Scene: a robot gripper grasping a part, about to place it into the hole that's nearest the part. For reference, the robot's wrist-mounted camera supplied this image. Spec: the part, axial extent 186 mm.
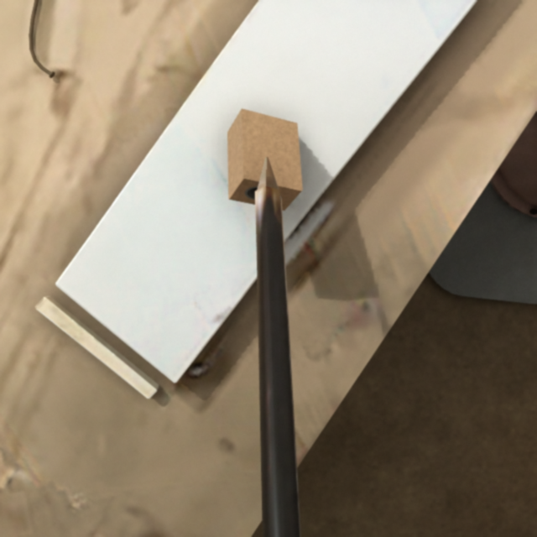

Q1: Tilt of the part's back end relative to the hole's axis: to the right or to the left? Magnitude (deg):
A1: Left, 0.6°

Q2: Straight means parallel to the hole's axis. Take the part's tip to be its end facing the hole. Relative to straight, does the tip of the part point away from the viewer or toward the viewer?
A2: away

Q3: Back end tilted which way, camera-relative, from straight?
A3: Toward the camera.

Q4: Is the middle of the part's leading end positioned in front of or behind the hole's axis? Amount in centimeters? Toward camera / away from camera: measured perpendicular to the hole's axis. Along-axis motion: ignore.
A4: In front, 1.97 cm

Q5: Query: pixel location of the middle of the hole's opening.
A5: (258, 193)

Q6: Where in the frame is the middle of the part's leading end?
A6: (266, 157)

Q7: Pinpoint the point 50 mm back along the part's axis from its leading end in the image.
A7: (272, 298)

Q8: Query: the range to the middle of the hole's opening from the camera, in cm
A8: 20.4 cm

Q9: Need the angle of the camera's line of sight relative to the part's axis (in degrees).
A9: 43.9°

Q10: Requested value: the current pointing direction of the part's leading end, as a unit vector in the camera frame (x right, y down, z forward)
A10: [-0.03, -0.81, 0.59]

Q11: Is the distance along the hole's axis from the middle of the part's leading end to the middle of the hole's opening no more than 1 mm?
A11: Yes

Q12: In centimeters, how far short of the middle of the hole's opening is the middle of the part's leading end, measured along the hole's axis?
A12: 0.03 cm

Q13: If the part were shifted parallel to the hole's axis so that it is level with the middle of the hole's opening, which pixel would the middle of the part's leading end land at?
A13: (266, 156)

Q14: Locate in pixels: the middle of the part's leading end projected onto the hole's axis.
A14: (258, 194)
